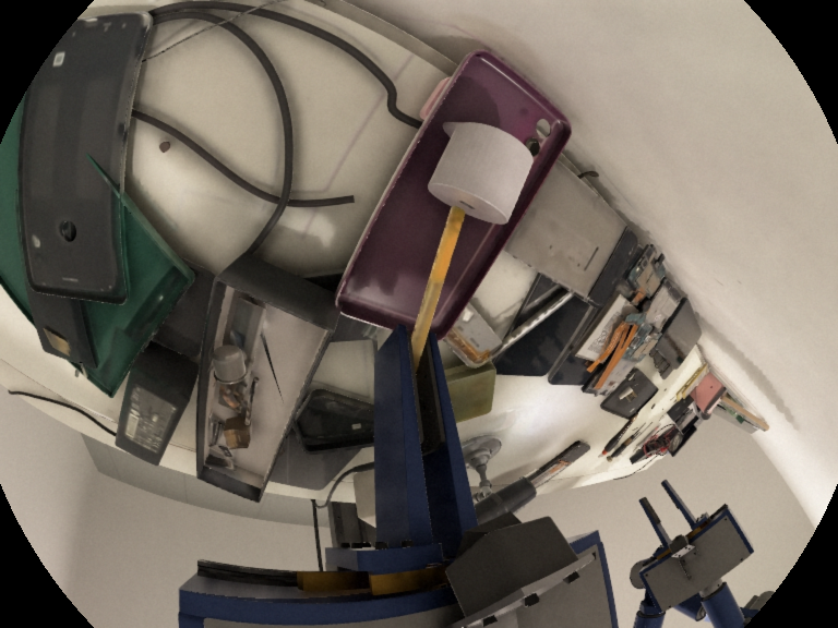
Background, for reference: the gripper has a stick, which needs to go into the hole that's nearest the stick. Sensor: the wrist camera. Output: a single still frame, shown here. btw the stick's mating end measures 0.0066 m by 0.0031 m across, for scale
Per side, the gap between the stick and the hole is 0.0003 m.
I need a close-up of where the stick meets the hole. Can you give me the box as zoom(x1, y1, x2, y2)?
zoom(400, 160, 510, 270)
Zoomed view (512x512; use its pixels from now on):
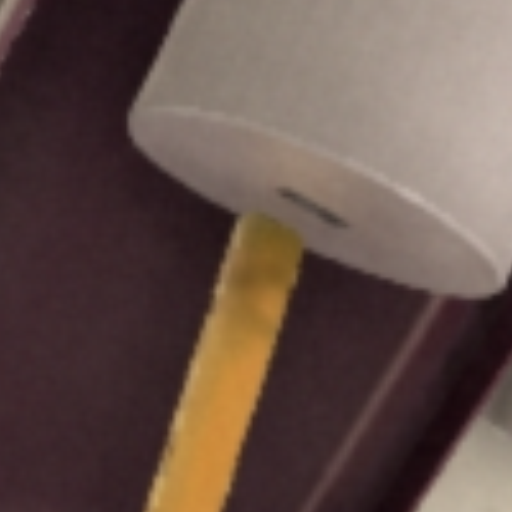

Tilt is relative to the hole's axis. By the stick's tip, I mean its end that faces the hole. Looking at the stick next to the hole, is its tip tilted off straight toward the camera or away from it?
Its tip is tilted off away from the camera.

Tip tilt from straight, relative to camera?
7° away from the camera.

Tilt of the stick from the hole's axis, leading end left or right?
Left

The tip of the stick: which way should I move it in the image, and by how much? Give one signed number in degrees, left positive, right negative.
-7°

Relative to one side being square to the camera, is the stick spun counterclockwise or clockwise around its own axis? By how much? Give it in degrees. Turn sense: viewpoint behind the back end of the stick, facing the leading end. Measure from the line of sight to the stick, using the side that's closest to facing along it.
Hard to tell from this view: probably between 27° clockwise and 7° counterclockwise. I'd look again from closer, or from another side.

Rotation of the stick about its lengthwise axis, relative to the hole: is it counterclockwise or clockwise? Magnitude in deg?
Can't tell exactly from this view: probably between 5° clockwise and 29° counterclockwise. A closer look or another angle would help.

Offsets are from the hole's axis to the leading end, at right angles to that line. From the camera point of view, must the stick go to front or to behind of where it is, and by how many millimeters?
To front, 5.7 mm

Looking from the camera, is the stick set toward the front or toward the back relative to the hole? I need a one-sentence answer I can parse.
It is set toward the back.

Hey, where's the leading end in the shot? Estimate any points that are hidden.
(273, 221)

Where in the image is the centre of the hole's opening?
(313, 208)

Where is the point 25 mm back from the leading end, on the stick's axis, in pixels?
(198, 464)

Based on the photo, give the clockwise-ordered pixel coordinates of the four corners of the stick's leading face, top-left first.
(238, 213), (247, 206), (309, 230), (299, 237)

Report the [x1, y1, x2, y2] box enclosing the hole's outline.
[272, 189, 354, 226]

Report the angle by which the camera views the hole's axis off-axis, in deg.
77°

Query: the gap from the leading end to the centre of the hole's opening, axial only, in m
0.0015 m

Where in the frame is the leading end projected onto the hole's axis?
(307, 222)

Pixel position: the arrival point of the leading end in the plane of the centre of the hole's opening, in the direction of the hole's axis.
(280, 207)

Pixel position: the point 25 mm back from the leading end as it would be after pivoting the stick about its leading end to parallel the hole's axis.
(166, 456)
